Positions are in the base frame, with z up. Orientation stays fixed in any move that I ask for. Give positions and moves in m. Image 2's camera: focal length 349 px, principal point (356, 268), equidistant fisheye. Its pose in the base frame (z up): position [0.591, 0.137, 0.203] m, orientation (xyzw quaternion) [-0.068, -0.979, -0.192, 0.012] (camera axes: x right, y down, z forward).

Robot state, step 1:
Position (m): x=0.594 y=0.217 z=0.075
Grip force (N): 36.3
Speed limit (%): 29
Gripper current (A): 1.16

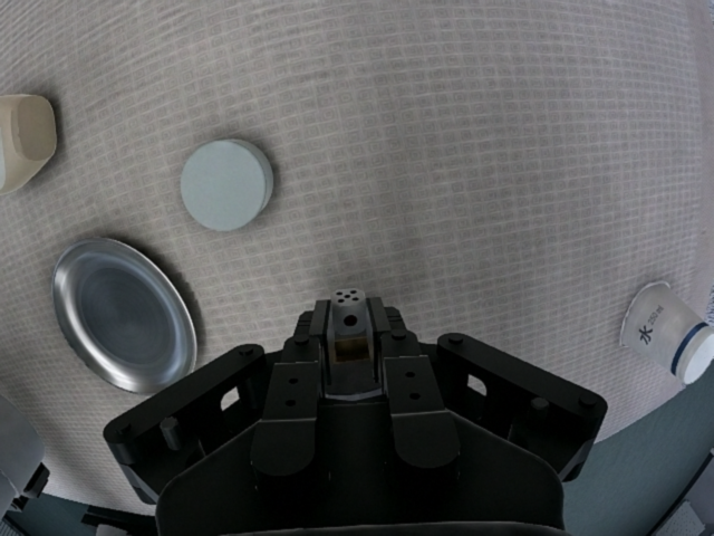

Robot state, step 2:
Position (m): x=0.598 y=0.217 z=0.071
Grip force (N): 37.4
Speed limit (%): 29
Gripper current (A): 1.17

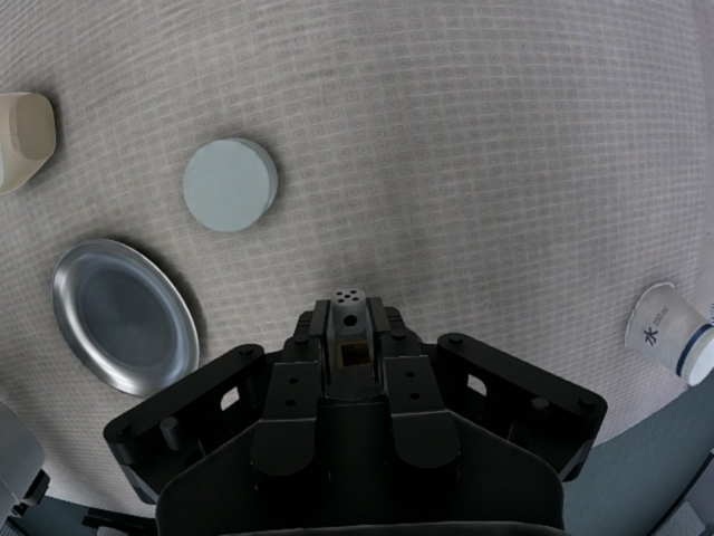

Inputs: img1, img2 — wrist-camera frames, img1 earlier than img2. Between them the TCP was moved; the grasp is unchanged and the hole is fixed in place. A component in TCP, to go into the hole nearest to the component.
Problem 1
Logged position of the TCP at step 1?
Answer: x=0.594 y=0.217 z=0.075
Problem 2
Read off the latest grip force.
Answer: 37.4 N
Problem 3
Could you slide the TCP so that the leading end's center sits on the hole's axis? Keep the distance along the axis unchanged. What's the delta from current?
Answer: x=-0.003 y=0.000 z=0.003
